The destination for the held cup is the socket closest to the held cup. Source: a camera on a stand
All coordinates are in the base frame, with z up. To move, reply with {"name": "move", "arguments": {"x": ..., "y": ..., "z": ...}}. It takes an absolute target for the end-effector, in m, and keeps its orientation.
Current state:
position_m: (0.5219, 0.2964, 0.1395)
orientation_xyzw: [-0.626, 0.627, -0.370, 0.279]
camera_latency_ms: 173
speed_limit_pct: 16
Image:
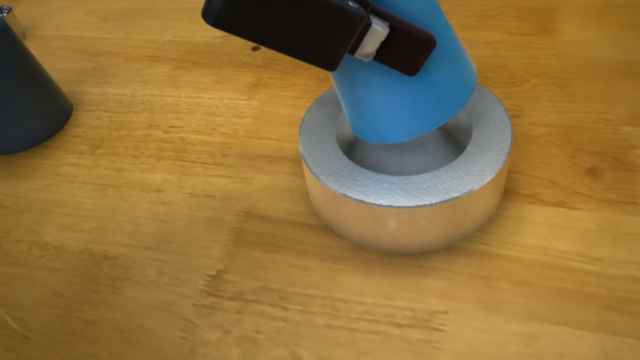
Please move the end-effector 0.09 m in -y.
{"name": "move", "arguments": {"x": 0.5219, "y": 0.2064, "z": 0.1395}}
